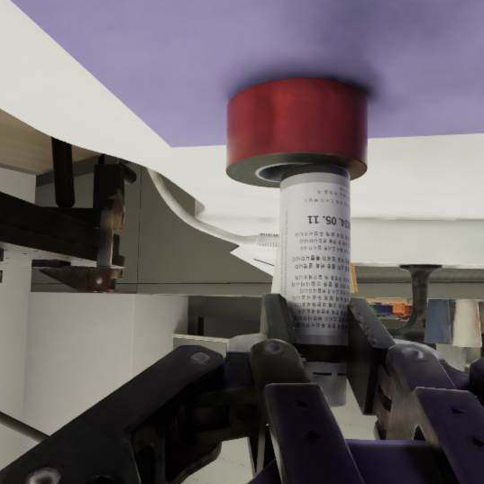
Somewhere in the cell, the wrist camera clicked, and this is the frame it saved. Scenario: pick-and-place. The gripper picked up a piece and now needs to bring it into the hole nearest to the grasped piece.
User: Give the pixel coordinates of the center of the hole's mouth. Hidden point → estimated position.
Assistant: (295, 173)
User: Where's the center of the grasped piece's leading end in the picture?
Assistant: (314, 174)
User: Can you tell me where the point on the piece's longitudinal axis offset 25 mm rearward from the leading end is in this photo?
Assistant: (314, 244)
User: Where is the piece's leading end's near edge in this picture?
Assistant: (315, 161)
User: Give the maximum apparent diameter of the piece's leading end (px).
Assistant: 69 px
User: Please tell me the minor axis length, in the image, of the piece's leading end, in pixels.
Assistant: 24 px
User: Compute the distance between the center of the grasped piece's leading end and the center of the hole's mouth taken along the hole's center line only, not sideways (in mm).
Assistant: 3 mm
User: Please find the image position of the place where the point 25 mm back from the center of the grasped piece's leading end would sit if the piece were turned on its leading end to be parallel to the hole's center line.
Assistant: (313, 245)
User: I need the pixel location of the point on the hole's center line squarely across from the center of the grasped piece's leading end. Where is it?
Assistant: (295, 181)
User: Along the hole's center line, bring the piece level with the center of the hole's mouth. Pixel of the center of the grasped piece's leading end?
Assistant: (315, 165)
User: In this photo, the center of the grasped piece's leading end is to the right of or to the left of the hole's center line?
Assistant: right
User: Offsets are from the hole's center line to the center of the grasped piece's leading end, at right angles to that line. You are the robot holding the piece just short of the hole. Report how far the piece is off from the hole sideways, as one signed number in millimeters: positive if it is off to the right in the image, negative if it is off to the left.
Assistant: +7 mm
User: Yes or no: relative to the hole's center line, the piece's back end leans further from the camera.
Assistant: no
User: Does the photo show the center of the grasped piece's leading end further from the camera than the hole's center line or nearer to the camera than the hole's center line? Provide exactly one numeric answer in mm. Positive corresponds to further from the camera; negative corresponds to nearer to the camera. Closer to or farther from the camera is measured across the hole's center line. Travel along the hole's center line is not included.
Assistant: -11
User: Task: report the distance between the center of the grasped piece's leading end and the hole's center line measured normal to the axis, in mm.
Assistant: 13 mm
